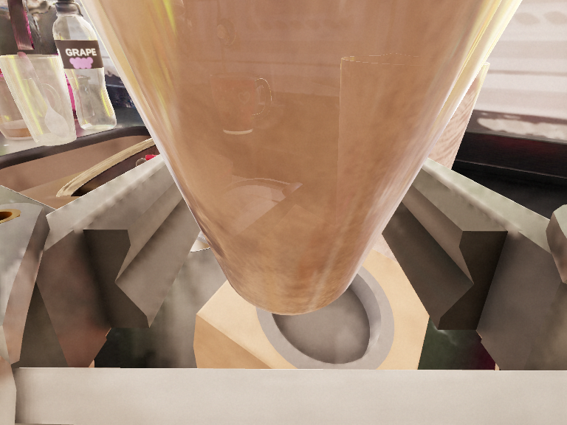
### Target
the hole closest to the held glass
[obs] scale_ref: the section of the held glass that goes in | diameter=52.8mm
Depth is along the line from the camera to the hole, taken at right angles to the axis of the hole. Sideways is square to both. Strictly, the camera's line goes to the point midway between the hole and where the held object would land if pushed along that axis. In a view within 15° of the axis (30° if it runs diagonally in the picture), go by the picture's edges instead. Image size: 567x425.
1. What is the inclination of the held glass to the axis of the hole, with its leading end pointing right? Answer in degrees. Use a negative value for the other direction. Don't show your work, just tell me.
8

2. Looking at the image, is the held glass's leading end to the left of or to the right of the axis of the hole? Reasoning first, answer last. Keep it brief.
Leading end at [289, 250], hole at [326, 303]
Gap along the axis ≈ 33.7 mm
Pushed straight in, it lands at [271, 295]
Its miss has a component of 52.0 px left
Scale that way ≈ 2.19 px/mm
Offset = 52.0 / 2.19 = 23.7 mm
So: left

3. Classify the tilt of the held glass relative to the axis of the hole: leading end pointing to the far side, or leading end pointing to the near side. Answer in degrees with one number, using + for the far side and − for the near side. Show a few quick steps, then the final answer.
Leading end at [289, 250]
50 mm back along its center line: [292, 156]
If it were straight, that would be at [333, 141]
The difference has a component of 25.3 px to the near side
At about 2.09 px/mm, that's 25.3 / 2.09 = 12.1 mm
Its back end leans asin(12.1 / 50) = 14° that way, so its leading end points to the far side
So: 14

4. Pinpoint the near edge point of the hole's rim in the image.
[303, 353]

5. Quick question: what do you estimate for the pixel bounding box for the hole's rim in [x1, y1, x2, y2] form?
[269, 256, 381, 363]

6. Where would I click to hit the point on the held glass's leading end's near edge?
[257, 309]

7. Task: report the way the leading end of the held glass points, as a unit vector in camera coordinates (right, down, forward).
[0.00, 0.59, 0.81]

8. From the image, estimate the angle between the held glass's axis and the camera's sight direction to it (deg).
29 degrees

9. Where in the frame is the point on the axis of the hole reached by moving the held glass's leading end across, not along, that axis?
[353, 261]

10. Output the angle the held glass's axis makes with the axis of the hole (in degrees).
16 degrees
